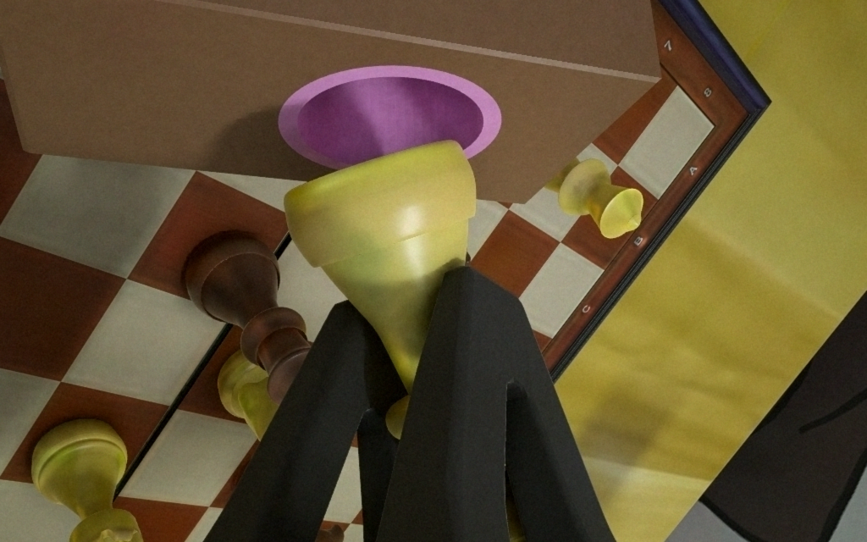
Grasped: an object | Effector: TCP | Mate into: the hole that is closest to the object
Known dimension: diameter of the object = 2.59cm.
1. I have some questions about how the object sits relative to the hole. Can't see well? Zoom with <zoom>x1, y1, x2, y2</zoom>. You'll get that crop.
<zoom>30, 0, 560, 530</zoom>
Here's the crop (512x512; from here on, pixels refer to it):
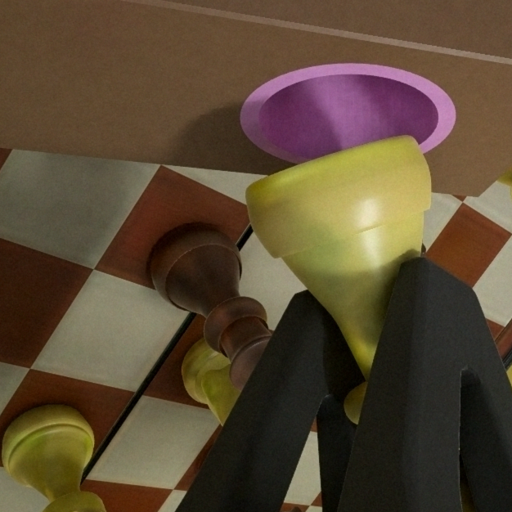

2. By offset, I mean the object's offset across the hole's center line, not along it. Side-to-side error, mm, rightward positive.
-3.0 mm

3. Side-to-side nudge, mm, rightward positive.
3.0 mm

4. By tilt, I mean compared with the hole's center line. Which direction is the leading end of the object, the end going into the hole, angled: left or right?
left

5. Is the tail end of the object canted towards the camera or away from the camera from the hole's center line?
away

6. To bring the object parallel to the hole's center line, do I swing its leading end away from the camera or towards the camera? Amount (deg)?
away, 22°

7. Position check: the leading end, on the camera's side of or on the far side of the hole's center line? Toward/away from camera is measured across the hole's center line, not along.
camera's side

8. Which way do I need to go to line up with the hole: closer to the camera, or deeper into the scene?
Deeper into the scene.

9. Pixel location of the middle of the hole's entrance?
(348, 123)

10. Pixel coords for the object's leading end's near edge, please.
(338, 150)

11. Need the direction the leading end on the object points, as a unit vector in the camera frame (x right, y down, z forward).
[-0.31, -0.95, -0.07]

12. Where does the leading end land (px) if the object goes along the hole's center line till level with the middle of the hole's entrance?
(328, 108)

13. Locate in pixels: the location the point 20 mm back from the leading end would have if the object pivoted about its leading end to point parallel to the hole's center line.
(331, 299)
